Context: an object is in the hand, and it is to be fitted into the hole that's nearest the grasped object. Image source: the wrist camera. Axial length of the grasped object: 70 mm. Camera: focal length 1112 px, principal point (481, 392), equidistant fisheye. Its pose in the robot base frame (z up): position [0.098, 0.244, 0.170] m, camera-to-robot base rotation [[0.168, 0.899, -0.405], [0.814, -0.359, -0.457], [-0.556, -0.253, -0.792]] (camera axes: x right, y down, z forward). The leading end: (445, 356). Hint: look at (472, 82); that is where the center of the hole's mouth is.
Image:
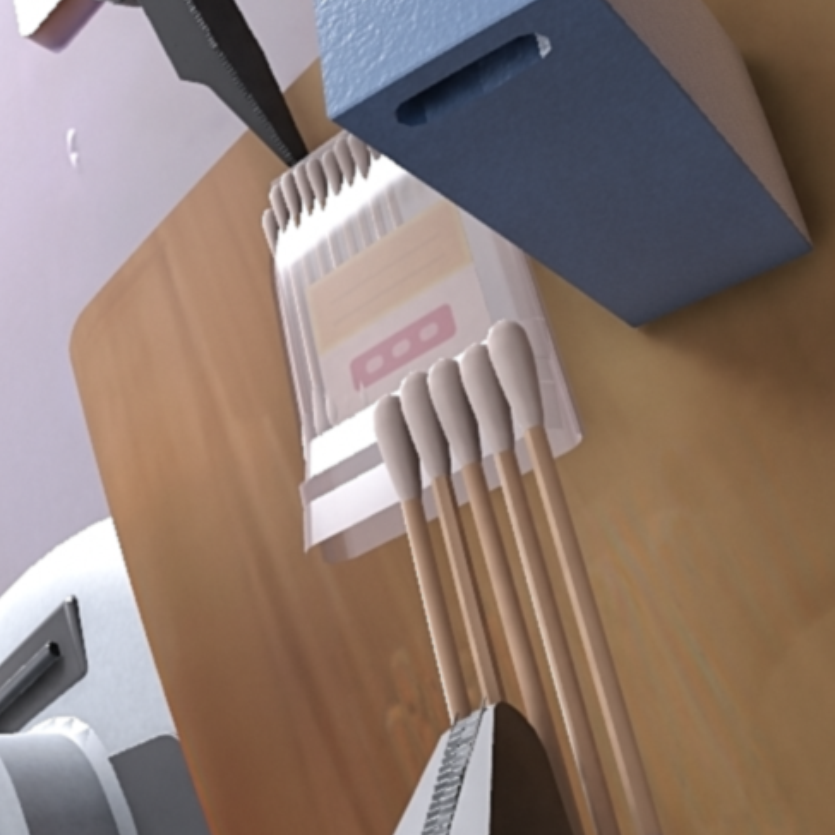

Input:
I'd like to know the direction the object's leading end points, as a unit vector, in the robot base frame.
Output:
[-0.99, -0.11, -0.04]
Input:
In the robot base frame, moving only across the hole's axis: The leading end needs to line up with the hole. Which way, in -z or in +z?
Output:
+z
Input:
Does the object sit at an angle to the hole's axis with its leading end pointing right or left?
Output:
left
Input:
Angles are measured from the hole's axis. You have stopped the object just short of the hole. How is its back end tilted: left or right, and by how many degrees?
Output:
Right, 4°
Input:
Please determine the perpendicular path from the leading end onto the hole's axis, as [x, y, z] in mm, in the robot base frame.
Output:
[0.0, 11.2, 1.5]
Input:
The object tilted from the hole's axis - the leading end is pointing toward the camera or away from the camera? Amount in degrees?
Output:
5° away
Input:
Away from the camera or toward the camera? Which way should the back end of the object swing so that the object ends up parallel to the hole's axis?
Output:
away
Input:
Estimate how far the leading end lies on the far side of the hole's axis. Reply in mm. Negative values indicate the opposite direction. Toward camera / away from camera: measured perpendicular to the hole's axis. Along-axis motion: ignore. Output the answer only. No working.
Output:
6.8
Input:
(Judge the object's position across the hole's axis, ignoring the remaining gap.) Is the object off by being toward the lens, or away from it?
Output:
Away from the lens, 6.8 mm.
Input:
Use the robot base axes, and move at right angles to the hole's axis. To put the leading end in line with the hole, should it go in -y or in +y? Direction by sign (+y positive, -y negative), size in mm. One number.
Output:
11.2
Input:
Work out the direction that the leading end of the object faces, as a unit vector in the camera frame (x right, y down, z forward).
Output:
[-0.23, -0.84, 0.48]
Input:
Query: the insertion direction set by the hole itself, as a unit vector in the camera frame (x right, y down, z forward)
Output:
[-0.17, -0.90, 0.41]
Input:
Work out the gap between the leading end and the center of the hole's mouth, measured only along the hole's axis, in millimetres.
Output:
32.0
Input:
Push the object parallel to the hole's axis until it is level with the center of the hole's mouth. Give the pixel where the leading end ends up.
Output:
(406, 130)
